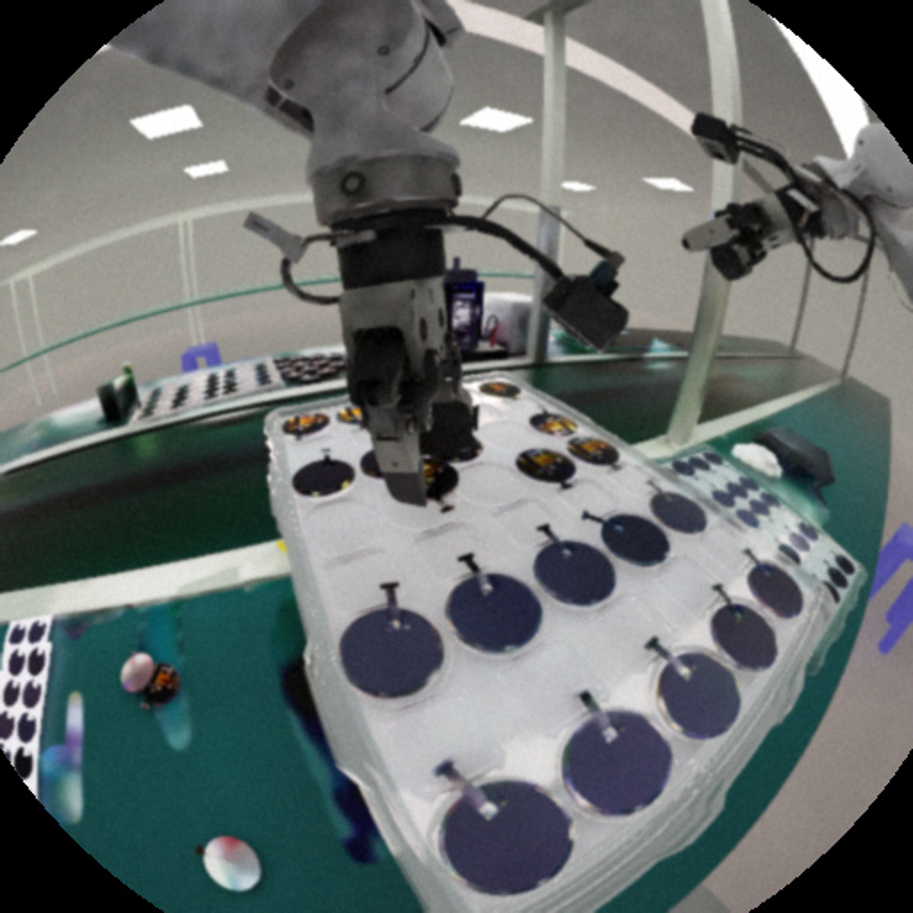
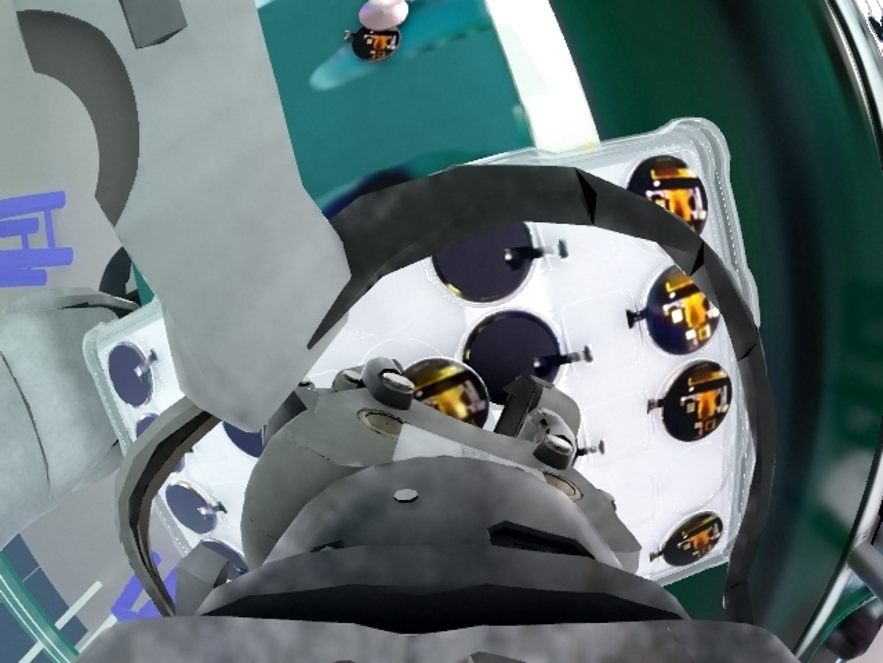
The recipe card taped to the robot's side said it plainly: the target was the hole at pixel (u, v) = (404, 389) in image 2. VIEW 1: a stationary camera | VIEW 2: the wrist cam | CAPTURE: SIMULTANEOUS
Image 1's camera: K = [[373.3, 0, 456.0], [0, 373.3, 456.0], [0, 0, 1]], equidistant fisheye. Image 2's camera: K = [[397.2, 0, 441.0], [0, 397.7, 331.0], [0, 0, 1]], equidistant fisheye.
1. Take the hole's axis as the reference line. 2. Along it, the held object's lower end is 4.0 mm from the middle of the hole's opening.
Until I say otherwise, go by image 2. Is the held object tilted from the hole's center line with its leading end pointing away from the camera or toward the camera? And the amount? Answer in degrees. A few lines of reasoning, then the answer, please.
If it were straight, the held object would be seen about 23° from end-on
It's seen about 25° from end-on
Its back end leans 25 - 23 = 2° away from the camera, so its leading end points toward the camera
Final answer: Toward, 2 degrees
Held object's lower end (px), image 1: (424, 480)
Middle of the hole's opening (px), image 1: (419, 501)
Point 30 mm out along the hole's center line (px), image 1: (418, 460)
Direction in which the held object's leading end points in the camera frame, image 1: [-0.06, 0.84, 0.54]
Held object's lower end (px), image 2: (439, 403)
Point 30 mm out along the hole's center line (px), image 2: (391, 415)
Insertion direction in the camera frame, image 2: [0.08, -0.21, 0.97]
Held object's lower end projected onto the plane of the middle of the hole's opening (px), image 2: (440, 400)
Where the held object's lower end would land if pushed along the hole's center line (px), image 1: (424, 485)
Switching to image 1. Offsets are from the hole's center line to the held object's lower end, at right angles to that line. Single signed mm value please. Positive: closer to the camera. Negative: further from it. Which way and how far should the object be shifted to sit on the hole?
17.2
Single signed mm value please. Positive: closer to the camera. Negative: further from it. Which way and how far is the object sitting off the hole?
-17.2
